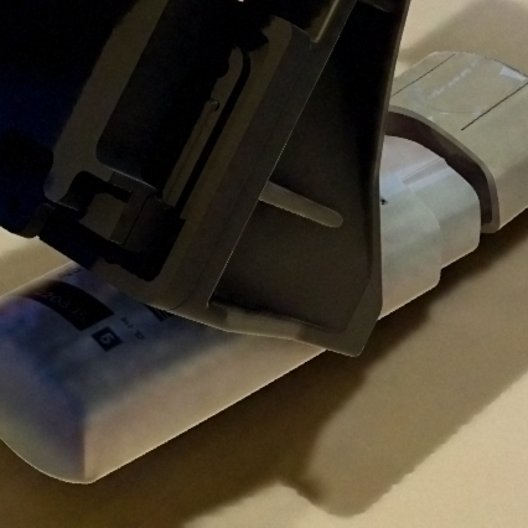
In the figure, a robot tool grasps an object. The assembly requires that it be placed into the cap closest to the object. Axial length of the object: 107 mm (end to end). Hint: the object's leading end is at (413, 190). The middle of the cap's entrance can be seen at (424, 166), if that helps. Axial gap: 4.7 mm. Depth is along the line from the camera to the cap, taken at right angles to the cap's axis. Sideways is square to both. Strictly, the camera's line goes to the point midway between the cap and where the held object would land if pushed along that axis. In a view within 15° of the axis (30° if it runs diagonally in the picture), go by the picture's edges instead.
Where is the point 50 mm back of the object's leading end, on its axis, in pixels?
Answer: (246, 279)
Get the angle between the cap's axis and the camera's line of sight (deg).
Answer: 58°
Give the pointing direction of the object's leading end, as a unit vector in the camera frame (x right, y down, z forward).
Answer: [0.71, -0.34, 0.62]
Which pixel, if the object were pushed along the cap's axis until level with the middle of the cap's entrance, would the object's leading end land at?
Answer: (427, 180)
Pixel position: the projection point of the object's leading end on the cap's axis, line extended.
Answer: (409, 177)
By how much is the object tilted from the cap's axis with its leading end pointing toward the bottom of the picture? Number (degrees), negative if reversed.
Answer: +7
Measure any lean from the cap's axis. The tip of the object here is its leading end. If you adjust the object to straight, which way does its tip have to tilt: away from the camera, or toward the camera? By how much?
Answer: Toward the camera, 8 degrees
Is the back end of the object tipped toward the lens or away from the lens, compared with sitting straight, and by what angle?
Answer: Toward the lens, 8°
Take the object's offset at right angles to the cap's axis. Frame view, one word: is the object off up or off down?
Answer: down
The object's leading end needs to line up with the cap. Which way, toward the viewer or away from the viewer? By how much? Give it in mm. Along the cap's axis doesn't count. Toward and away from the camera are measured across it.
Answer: Toward, 2 mm
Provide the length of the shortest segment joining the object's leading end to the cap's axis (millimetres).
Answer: 4 mm
